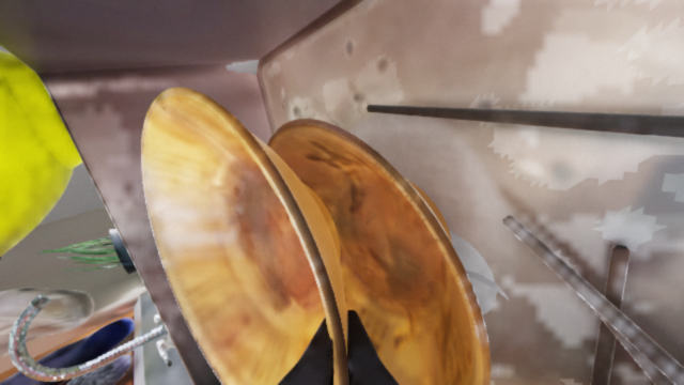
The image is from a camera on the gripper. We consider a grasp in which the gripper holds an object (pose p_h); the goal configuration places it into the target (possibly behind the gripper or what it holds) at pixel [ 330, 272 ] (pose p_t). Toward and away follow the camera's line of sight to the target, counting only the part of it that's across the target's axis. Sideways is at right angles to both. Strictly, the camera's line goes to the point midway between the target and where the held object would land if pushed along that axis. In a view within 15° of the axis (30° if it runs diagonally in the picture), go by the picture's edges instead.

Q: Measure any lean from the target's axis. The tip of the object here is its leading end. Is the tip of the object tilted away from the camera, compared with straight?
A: Yes
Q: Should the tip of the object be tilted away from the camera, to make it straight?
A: No
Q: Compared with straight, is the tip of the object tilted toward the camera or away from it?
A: The tip is tilted 13° away from the camera.
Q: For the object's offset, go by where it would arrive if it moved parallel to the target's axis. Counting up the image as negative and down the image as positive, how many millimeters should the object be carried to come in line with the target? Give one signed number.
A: +33 mm
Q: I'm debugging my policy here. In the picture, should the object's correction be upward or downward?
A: Downward
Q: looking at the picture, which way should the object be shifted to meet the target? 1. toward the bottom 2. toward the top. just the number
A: 1
